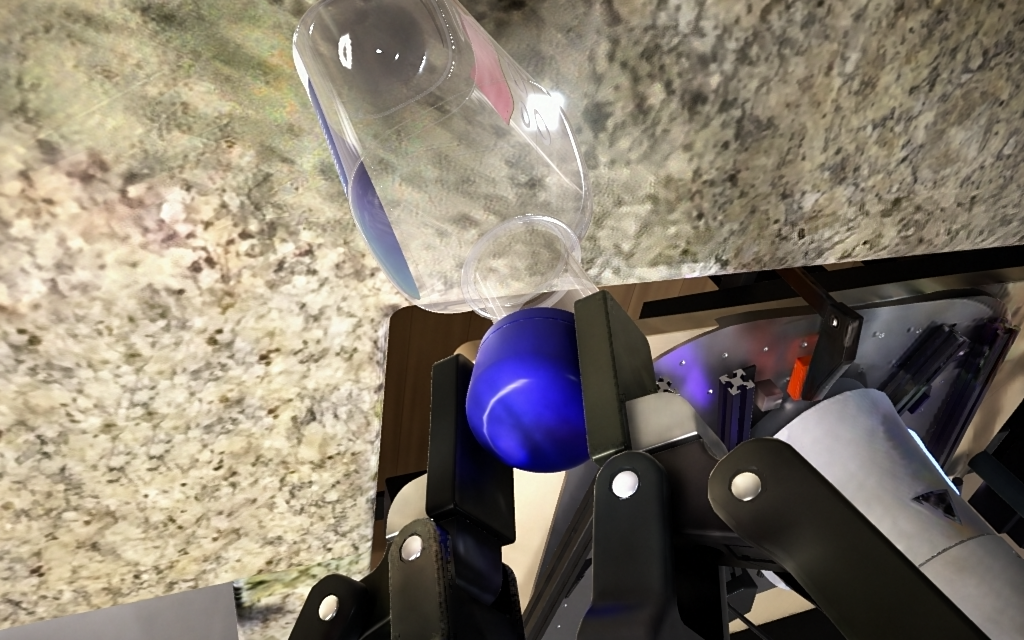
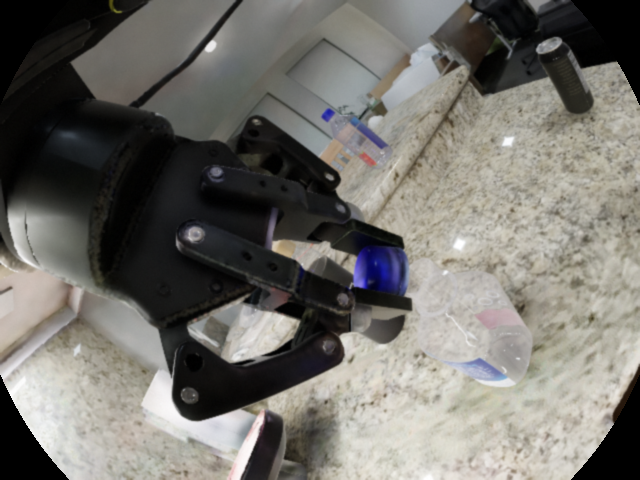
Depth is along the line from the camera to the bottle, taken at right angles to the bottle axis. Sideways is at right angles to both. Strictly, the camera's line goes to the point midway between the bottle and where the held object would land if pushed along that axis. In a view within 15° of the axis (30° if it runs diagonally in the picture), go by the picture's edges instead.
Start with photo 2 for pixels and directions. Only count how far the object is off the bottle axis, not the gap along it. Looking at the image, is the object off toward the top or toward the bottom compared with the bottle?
It's off toward the bottom of the image.
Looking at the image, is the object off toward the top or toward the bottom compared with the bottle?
It's off toward the bottom of the image.
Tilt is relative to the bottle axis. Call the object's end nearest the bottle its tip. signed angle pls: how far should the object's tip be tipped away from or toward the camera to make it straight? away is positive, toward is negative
+2°
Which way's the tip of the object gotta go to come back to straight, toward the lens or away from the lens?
Away
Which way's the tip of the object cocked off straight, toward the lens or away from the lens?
Toward
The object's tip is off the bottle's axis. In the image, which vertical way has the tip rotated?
Up
